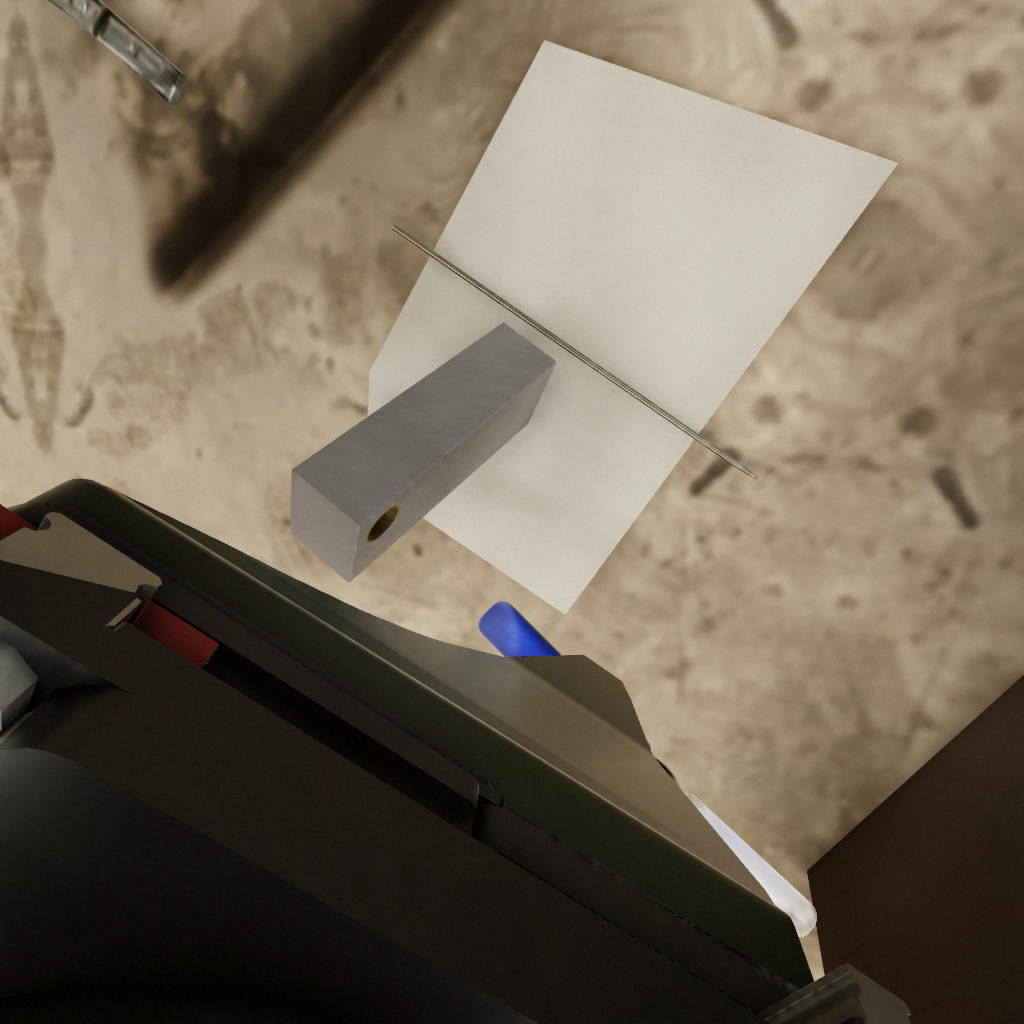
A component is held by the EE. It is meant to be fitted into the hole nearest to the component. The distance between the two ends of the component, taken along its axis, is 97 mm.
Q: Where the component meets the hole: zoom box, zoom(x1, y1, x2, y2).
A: zoom(310, 450, 570, 710)
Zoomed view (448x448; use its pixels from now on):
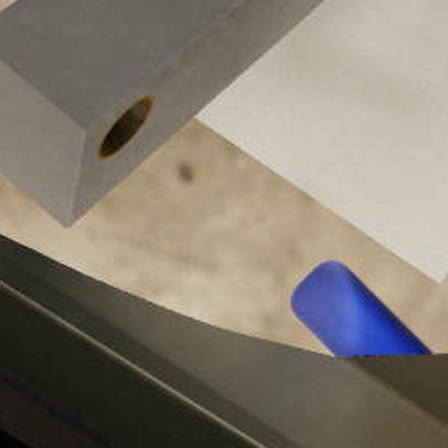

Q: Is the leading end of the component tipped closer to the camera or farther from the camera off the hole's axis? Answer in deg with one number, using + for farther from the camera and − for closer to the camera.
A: 0

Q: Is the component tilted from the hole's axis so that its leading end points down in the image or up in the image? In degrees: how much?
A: 4° up

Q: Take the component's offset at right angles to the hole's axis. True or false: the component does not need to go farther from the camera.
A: False

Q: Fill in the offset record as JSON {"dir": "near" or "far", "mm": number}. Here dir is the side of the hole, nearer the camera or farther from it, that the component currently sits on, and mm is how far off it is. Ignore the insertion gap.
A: {"dir": "near", "mm": 2.7}
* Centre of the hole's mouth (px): (126, 128)
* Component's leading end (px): (305, 276)
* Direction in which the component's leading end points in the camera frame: [-0.73, -0.67, 0.16]
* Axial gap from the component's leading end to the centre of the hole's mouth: 0.0345 m
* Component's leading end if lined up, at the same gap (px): (306, 277)
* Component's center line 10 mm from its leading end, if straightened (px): (361, 322)
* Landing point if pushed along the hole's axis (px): (122, 124)
